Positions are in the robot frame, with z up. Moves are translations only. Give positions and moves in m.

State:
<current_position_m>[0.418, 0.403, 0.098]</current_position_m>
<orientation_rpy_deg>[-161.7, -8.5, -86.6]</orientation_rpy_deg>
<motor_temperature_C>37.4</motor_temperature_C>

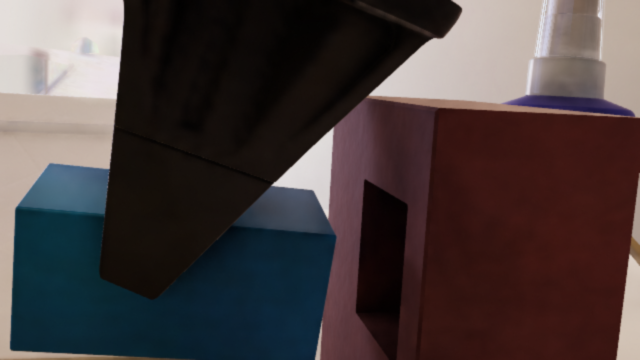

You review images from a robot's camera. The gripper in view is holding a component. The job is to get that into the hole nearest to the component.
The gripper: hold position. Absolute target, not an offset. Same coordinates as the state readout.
[0.418, 0.403, 0.098]
